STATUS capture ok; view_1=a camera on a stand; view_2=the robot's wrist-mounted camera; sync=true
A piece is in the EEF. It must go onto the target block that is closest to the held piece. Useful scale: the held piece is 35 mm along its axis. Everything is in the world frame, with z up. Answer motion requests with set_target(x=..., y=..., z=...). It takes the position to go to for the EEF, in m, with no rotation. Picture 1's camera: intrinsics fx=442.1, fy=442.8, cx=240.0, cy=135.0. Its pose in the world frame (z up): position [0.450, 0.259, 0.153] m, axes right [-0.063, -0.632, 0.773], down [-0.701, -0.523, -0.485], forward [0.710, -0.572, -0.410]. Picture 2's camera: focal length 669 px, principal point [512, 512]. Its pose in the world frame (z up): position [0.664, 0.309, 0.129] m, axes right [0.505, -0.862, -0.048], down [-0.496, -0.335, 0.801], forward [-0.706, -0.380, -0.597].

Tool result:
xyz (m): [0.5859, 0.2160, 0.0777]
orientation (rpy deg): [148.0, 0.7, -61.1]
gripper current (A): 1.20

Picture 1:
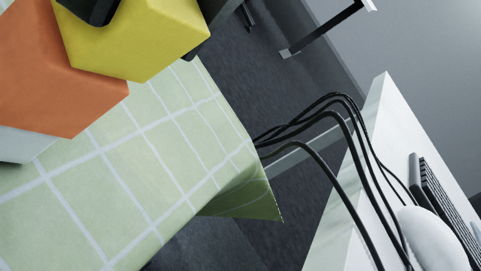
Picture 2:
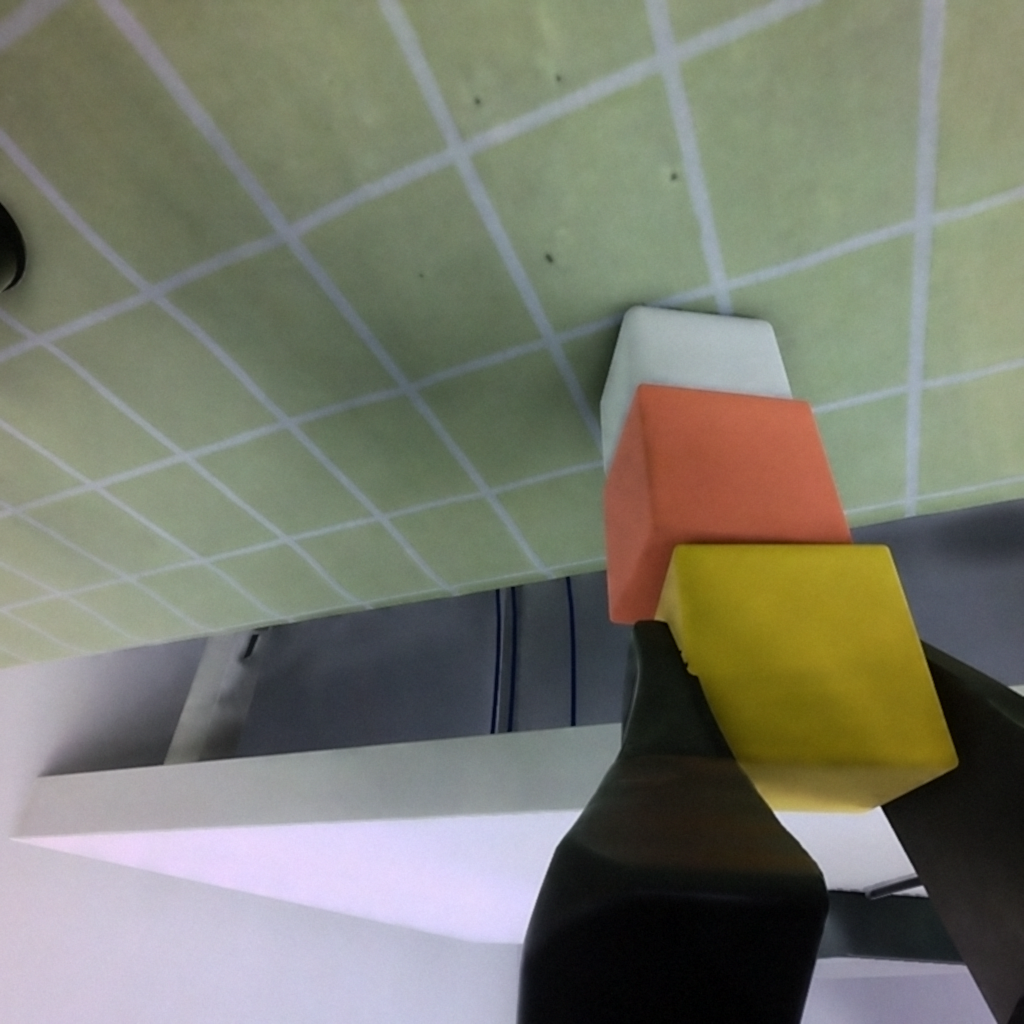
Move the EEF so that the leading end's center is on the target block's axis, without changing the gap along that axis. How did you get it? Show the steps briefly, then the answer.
Now at [0.5859, 0.2160, 0.0777]
Move by [-0.0049, 0.0036, 0.0000]
x: 0.5859 - 0.0049 = 0.5810
y: 0.2160 + 0.0036 = 0.2196
z: 0.0777 + 0.0000 = 0.0777
Answer: set_target(x=0.5810, y=0.2196, z=0.0777)
